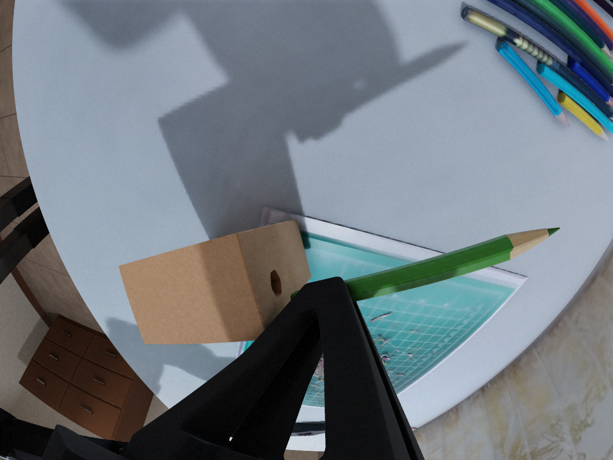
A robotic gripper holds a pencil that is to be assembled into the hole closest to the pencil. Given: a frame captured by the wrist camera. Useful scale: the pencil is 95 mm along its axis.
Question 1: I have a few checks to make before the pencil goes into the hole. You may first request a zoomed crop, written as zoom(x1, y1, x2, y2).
zoom(230, 240, 390, 400)
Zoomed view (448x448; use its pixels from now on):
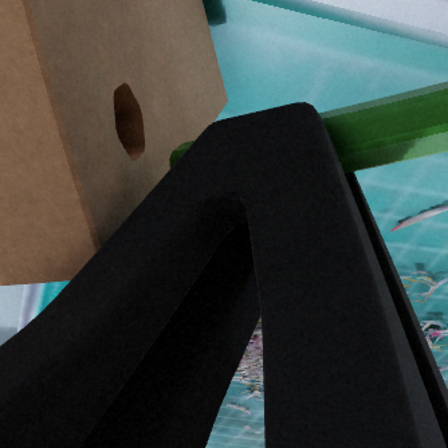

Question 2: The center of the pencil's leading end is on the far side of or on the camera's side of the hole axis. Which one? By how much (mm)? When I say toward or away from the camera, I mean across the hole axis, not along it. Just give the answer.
Far side, 1.7 mm

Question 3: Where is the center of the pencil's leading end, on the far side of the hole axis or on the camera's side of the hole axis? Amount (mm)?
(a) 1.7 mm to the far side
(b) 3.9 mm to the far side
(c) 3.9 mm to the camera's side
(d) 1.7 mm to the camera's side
a

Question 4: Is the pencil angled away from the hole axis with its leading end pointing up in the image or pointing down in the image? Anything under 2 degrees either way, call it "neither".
neither

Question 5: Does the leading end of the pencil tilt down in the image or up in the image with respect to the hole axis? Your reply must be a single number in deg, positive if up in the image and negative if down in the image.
-1

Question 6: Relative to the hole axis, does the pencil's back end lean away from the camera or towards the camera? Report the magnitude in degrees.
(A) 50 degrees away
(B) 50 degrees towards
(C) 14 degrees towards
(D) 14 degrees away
C
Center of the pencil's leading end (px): (183, 172)
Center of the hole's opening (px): (129, 121)
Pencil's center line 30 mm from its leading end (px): (399, 127)
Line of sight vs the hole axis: 69 degrees
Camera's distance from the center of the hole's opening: 10.0 cm
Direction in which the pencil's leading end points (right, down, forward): [-0.85, 0.28, 0.44]

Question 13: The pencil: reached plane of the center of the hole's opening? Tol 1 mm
No
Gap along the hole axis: 5.5 mm
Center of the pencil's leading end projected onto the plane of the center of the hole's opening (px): (145, 178)
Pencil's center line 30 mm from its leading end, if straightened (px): (408, 128)
